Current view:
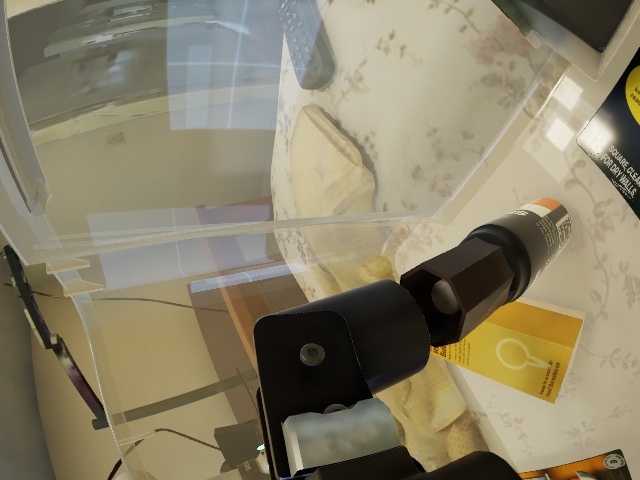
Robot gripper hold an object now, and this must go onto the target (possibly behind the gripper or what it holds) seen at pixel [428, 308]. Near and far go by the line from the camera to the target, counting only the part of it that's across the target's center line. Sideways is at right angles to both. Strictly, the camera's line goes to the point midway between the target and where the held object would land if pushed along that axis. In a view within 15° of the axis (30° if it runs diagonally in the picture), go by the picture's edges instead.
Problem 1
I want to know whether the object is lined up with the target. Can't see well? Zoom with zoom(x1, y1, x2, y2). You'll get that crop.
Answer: zoom(310, 230, 510, 430)
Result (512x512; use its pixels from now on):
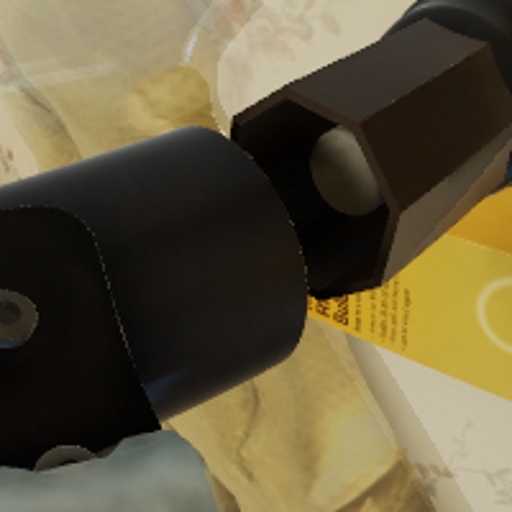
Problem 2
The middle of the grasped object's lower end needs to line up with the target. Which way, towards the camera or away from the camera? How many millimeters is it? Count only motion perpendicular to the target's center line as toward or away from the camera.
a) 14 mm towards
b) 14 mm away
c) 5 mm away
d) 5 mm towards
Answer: a
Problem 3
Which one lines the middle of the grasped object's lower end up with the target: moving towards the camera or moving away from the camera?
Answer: Towards
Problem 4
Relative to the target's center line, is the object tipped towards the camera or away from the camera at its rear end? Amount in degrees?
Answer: Away, 4.3°
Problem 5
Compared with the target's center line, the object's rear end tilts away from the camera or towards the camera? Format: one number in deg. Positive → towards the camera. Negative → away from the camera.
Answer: -4.3
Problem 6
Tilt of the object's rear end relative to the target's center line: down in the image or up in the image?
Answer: Up
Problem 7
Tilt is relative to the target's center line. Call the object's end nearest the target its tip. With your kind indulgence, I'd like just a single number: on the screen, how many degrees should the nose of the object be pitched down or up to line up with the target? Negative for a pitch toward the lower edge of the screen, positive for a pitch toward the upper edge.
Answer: +5.4°
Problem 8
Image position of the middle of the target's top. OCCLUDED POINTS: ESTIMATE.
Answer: (304,199)
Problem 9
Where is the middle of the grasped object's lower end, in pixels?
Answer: (220,249)
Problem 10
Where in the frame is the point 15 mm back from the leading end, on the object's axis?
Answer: (123,289)
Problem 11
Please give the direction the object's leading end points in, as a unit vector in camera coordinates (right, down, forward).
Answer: [0.91, -0.21, 0.37]
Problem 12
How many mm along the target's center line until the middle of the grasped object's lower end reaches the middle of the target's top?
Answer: 5 mm
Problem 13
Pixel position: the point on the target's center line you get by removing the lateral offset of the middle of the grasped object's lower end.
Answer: (277,216)
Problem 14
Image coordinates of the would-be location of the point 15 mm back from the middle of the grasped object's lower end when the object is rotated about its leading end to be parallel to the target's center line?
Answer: (132,298)
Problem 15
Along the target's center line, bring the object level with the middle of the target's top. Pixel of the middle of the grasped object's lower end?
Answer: (247,234)
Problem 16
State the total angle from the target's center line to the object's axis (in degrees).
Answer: 6.9°
